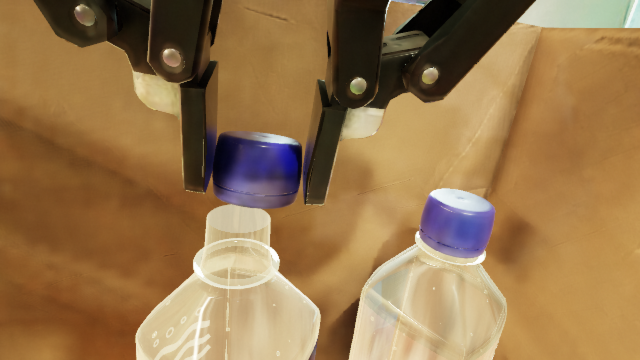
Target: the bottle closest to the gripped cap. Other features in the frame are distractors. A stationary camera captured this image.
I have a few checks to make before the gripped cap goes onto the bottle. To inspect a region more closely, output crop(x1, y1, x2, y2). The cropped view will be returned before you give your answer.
crop(190, 120, 350, 280)
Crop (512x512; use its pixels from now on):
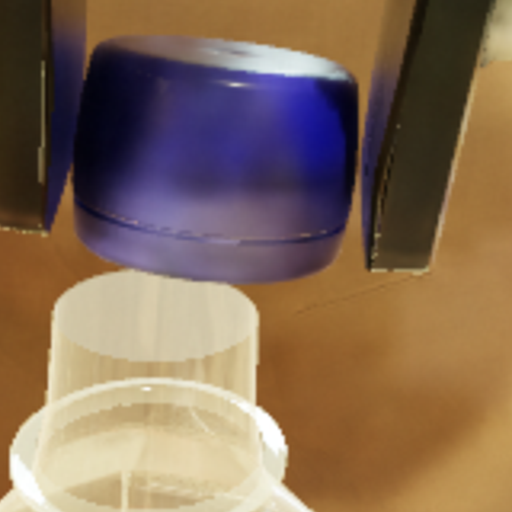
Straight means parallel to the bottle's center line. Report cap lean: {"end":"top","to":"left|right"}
{"end":"top","to":"right"}
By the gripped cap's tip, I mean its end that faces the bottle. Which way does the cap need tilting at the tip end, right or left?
Right
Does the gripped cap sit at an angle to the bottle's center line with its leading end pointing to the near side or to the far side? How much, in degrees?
near side, 7°
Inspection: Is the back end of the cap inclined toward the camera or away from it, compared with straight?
The back end is inclined 7° away from the camera.
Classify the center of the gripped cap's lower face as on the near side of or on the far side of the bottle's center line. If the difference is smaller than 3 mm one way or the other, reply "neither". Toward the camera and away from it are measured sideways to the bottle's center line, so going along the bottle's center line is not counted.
neither
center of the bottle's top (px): (156, 311)
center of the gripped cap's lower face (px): (209, 243)
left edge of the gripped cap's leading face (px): (72, 231)
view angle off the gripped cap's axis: 74°
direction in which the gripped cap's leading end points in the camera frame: [-0.14, 0.97, 0.21]
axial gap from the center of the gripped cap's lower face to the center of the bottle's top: 8.1 mm
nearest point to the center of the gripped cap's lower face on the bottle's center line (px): (159, 246)
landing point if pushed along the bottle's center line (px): (205, 308)
